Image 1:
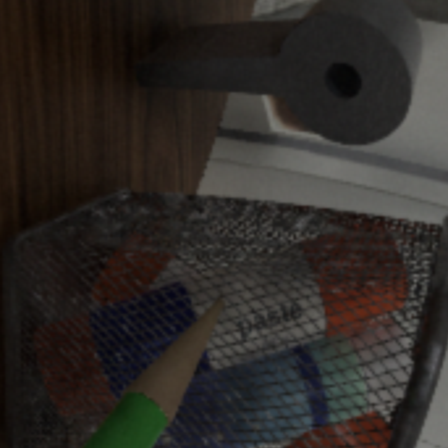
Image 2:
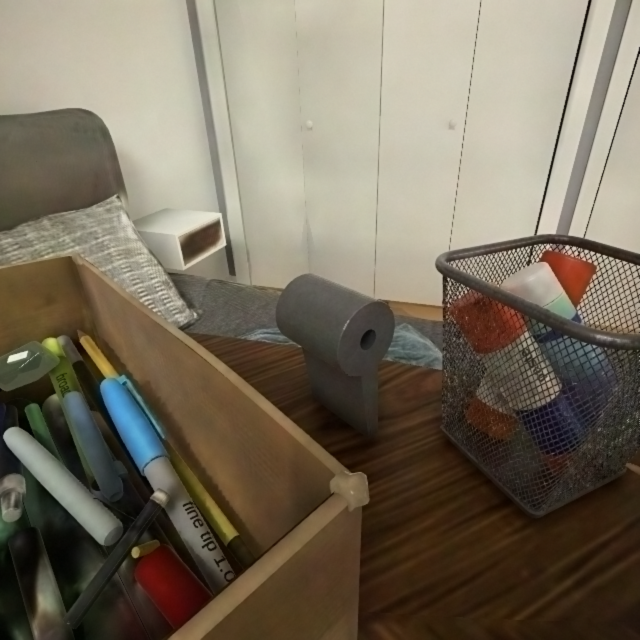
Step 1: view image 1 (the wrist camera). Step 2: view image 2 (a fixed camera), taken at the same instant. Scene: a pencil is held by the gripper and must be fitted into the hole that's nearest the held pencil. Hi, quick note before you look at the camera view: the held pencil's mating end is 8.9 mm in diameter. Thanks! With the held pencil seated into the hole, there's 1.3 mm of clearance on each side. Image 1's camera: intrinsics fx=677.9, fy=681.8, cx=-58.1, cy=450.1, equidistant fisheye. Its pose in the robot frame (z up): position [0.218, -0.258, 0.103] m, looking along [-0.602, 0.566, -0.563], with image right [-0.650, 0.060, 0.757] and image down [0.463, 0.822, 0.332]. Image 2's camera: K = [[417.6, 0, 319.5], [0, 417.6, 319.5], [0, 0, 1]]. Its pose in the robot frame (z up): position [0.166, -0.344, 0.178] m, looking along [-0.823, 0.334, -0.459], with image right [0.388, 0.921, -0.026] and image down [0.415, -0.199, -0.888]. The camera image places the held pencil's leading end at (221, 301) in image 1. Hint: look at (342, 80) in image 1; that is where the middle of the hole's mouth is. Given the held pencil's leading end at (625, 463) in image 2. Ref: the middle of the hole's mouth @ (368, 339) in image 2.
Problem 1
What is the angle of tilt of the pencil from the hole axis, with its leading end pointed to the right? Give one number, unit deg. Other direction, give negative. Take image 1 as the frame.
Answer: 3
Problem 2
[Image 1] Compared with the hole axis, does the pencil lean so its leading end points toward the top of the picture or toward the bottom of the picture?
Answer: Up
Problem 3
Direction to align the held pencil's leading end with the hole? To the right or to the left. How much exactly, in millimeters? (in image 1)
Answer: 1.4 mm left
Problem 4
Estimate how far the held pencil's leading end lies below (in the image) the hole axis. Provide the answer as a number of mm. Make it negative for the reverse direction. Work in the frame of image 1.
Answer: 2.5
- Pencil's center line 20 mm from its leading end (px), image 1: (162, 385)
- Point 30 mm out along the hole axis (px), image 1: (323, 114)
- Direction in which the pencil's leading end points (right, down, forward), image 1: [0.63, -0.75, 0.20]
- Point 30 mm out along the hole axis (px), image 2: (414, 363)
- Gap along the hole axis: 114.4 mm
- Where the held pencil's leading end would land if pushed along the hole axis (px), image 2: (371, 337)
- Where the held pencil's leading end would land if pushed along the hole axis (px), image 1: (344, 90)
